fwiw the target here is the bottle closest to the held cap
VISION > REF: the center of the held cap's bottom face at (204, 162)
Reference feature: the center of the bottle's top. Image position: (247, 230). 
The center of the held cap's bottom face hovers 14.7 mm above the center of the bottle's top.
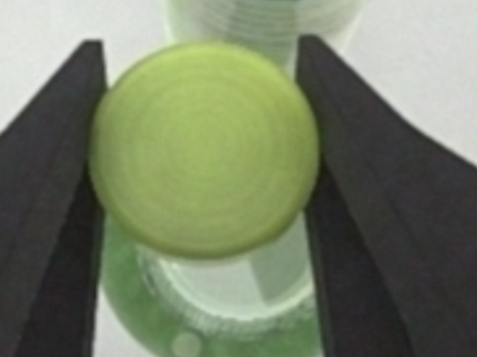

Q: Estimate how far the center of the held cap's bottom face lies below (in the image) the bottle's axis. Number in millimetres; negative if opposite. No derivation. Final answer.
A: -9.0

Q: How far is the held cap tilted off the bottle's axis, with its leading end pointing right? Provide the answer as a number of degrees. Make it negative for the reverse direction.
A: 0

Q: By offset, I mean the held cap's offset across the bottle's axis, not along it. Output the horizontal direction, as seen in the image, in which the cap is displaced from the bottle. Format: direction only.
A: left

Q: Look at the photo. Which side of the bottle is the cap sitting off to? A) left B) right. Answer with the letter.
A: A

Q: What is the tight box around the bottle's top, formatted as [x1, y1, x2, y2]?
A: [163, 152, 328, 309]

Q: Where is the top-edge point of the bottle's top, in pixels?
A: (245, 151)

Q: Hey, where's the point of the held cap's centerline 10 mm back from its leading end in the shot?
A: (203, 148)

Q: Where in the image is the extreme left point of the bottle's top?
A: (162, 231)

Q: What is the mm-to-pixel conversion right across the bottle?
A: 6.5

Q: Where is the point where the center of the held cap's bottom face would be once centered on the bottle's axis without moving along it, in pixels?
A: (252, 224)

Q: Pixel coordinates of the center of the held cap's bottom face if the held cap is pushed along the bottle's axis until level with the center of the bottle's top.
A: (204, 176)

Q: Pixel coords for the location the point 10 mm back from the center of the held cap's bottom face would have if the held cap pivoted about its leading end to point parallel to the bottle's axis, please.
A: (203, 151)
